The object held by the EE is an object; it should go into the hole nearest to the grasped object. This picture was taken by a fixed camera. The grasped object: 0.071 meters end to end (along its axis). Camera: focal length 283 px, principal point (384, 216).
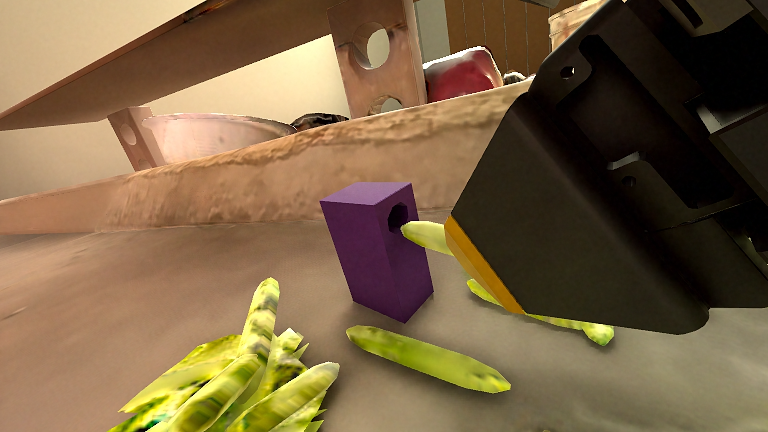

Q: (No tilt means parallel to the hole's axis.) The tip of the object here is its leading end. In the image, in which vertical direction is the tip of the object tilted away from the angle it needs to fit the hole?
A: Up
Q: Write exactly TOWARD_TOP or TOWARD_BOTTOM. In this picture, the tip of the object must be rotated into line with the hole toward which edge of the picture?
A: TOWARD_BOTTOM
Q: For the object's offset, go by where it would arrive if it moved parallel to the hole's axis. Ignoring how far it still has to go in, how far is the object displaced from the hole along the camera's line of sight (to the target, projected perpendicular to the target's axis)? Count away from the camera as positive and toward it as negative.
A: +2.5 mm
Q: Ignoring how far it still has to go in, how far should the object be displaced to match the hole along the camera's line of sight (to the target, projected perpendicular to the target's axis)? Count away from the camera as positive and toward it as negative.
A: -2.5 mm
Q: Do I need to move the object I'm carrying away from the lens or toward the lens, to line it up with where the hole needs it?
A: I need to move it toward the lens.
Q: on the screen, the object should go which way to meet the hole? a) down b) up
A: b
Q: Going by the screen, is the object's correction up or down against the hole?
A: The correction is up on the screen.
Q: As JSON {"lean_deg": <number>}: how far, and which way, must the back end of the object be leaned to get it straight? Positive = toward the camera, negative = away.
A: {"lean_deg": 3.9}
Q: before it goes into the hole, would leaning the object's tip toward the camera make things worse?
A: yes
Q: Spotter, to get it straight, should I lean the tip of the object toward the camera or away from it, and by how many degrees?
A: Away from the camera, 3.9°
